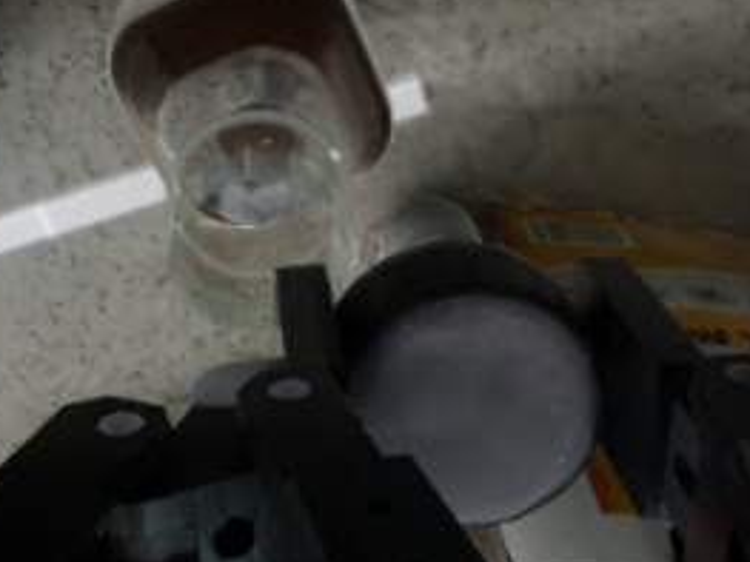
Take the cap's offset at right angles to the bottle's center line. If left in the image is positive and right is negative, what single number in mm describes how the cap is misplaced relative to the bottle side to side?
-28.4 mm

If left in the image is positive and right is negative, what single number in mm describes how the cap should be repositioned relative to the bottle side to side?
+28.4 mm

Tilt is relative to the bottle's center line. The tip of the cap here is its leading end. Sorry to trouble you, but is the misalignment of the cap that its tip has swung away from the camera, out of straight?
Yes
